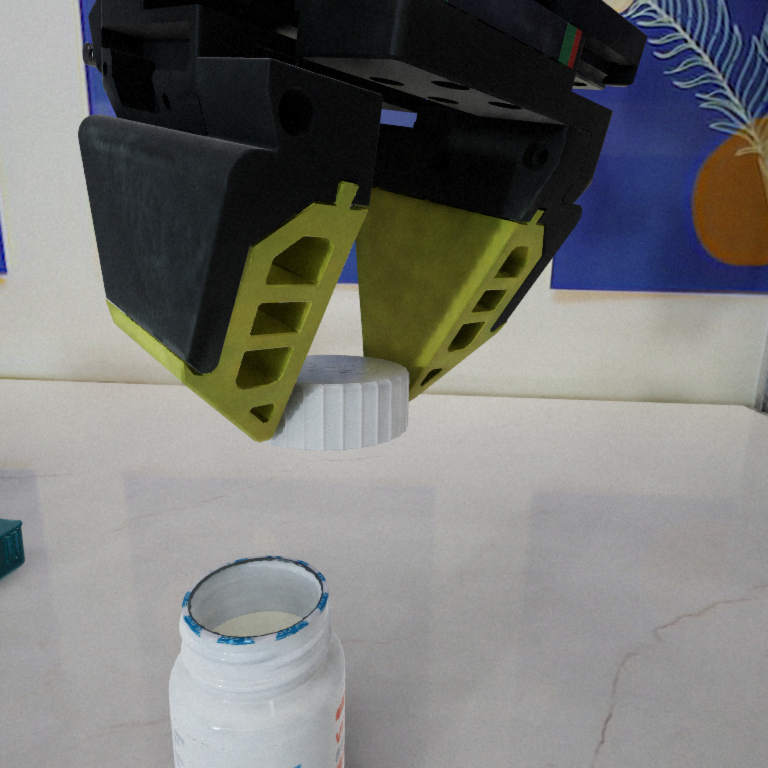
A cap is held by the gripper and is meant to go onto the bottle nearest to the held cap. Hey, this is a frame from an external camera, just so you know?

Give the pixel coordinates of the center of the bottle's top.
(257, 592)

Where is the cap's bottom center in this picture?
(328, 424)

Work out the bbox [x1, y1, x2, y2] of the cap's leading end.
[245, 404, 407, 451]

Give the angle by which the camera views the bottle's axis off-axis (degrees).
56°

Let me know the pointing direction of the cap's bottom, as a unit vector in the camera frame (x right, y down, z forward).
[-0.02, 0.98, 0.22]

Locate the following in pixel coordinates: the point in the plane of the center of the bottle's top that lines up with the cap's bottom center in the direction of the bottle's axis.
(328, 557)

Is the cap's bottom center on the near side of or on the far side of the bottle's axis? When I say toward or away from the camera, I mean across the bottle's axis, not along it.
Far side

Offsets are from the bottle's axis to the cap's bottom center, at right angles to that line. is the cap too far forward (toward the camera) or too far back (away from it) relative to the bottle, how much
too far back, 13.6 mm

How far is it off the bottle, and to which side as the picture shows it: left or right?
18.6 mm to the right
